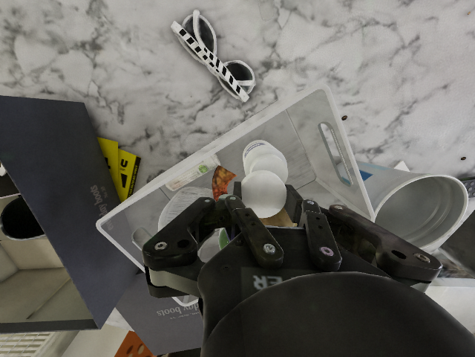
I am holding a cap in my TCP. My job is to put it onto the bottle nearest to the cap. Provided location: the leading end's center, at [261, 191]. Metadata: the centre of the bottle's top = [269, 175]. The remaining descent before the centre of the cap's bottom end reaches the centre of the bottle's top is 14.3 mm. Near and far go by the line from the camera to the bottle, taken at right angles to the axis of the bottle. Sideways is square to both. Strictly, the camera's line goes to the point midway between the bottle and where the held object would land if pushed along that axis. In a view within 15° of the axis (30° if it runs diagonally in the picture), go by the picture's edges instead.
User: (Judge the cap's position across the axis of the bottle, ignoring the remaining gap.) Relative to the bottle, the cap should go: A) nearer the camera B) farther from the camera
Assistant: A

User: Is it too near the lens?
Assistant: No
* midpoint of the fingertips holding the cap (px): [261, 191]
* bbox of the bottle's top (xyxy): [251, 156, 288, 191]
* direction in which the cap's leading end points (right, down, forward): [-0.01, -0.28, 0.96]
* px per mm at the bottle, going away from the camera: 0.8
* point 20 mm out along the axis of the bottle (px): [273, 182]
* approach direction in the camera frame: [-0.01, -0.35, 0.94]
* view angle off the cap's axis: 22°
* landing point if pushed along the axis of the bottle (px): [259, 186]
